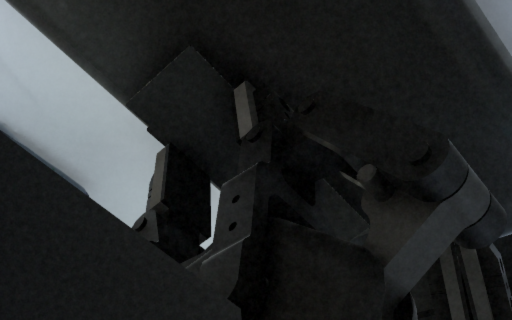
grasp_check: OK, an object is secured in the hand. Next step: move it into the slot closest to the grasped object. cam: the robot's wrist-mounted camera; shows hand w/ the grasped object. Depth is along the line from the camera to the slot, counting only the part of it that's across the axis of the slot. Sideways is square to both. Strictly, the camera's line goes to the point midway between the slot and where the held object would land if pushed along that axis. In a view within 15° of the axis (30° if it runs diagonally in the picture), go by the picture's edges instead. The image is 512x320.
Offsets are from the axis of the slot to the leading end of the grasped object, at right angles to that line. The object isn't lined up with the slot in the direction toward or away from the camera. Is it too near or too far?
Too far
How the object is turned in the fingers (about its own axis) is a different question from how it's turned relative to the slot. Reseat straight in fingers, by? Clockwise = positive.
+2°
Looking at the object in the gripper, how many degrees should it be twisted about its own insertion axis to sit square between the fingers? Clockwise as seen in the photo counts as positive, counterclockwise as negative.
2°
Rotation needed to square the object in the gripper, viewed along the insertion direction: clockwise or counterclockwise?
Clockwise
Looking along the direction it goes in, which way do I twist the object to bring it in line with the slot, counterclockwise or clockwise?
Twist it 20° clockwise.
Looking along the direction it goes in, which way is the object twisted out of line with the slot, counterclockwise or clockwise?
It's twisted 20° counterclockwise out of line.
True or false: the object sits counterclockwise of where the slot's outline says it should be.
True.
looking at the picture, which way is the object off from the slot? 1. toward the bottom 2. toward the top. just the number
1
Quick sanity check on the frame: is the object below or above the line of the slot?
Below
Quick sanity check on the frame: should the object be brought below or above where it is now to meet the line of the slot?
Above
